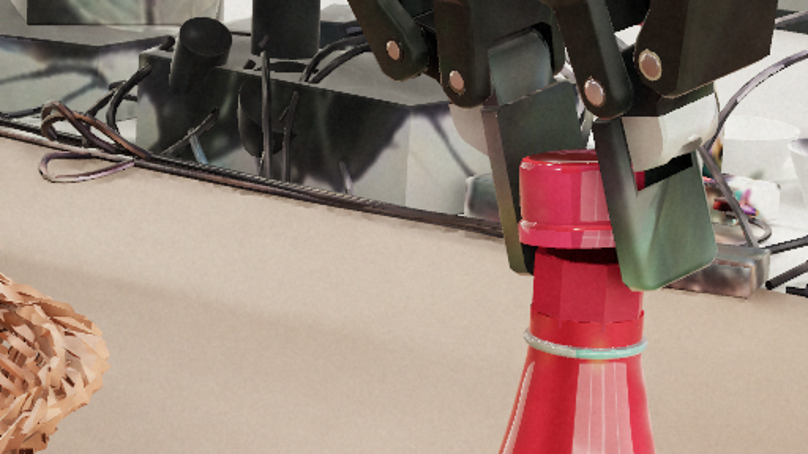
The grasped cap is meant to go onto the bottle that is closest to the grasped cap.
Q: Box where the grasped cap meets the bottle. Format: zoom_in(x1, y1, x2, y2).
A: zoom_in(480, 80, 720, 320)
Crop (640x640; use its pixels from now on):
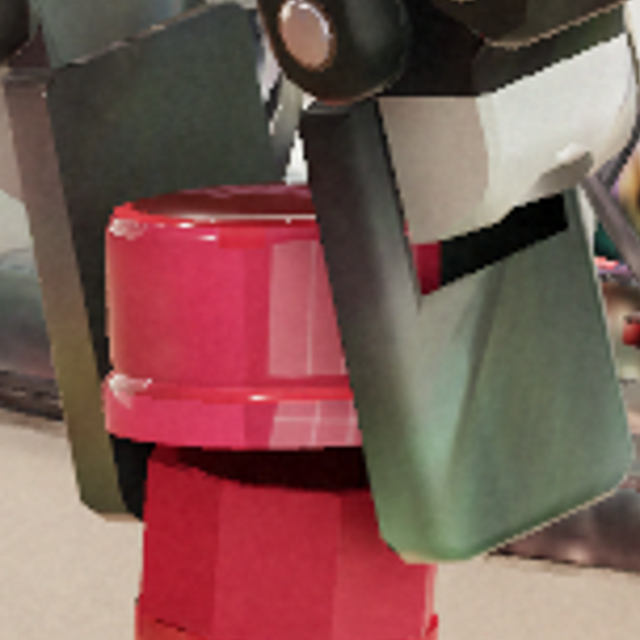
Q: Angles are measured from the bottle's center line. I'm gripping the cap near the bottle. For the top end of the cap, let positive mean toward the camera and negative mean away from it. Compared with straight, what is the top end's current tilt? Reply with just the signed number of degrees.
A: -5
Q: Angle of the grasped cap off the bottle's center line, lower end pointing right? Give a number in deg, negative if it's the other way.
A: 5
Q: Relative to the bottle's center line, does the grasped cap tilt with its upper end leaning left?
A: yes
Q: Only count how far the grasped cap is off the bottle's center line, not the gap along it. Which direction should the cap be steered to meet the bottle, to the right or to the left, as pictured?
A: It should be steered to the right.
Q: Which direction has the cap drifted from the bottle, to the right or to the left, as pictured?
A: It has drifted to the left.
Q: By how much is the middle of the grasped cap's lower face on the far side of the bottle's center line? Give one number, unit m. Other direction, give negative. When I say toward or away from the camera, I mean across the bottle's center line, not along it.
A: -0.0015
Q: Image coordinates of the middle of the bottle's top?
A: (296, 458)
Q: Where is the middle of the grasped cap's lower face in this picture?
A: (291, 421)
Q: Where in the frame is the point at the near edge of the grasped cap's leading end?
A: (288, 448)
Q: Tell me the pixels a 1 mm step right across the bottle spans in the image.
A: 12.7
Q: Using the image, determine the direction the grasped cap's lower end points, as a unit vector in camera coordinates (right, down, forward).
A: [0.03, 0.99, 0.13]
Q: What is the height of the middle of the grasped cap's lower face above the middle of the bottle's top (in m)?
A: 0.0033 m
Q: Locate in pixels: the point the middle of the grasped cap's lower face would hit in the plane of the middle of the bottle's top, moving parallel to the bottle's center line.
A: (288, 462)
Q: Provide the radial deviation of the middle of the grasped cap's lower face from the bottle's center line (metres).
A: 0.0016 m
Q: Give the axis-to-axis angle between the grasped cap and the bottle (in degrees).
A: 7°
